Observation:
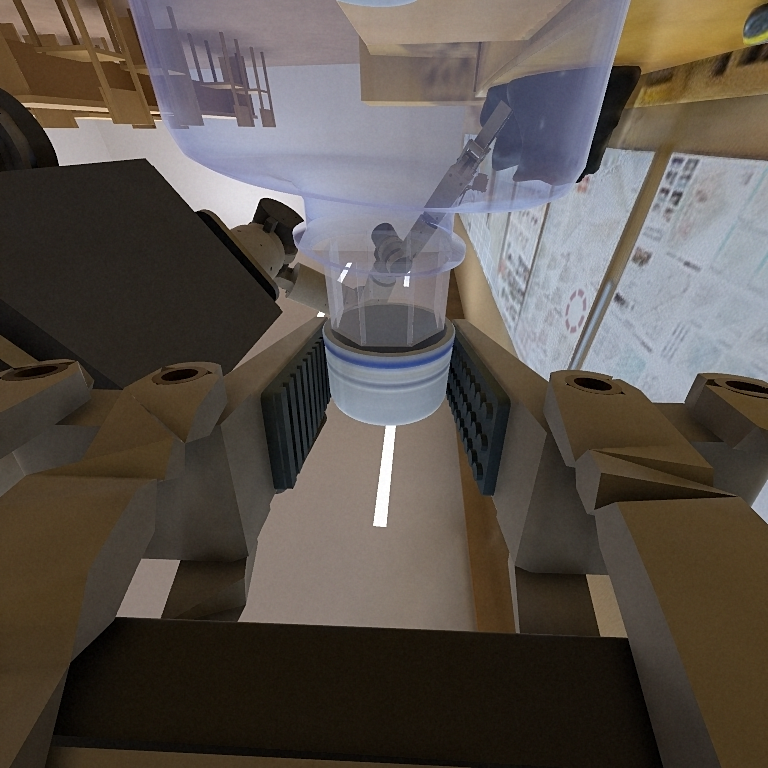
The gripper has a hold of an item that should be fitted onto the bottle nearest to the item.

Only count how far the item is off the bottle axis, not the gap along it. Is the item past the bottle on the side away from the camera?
Yes
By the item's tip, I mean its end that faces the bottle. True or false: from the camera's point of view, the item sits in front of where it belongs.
False
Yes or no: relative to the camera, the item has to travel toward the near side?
Yes
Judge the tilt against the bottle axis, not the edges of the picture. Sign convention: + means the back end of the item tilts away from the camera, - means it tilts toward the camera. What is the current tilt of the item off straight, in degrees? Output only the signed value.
-4
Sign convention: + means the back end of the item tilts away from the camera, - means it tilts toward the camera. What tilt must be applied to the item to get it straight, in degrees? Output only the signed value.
+4
